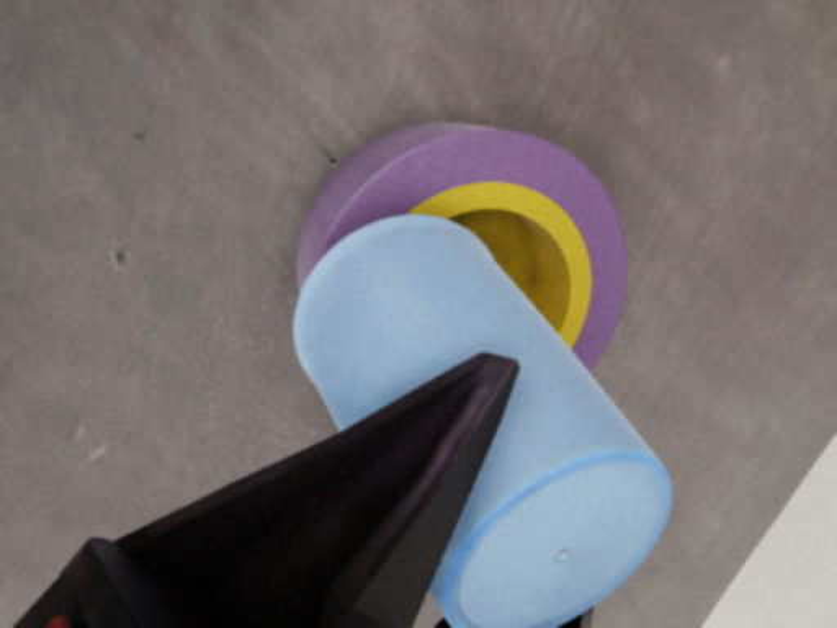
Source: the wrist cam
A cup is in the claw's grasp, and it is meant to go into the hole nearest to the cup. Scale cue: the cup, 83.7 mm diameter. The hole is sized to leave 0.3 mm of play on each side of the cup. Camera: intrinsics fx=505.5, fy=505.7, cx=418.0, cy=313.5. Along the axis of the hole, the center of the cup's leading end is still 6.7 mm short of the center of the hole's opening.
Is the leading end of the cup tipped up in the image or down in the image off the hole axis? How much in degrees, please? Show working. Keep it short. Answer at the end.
Leading end at (403, 319)
50 mm back along its center line: (456, 396)
If it were straight, that would be at (444, 385)
The difference has a component of 13.1 px down in the image
At about 2.85 px/mm, that's 13.1 / 2.85 = 4.6 mm
Its rear end leans asin(4.6 / 50) = 5° that way, so its leading end points up in the image
=> 5 degrees up

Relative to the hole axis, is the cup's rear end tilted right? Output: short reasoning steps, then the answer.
Leading end at (403, 319)
50 mm back along its center line: (456, 396)
If it were straight, that would be at (444, 385)
The difference has a component of 12.5 px right
At about 3.19 px/mm, that's 12.5 / 3.19 = 3.9 mm
Its rear end leans asin(3.9 / 50) = 4° that way, so its leading end points left
=> Yes
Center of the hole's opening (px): (479, 310)
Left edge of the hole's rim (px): (380, 321)
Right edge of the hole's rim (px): (569, 300)
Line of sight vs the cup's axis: 34 degrees
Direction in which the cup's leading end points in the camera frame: [-0.34, -0.46, 0.82]
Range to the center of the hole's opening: 21.2 cm
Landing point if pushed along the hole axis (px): (399, 312)
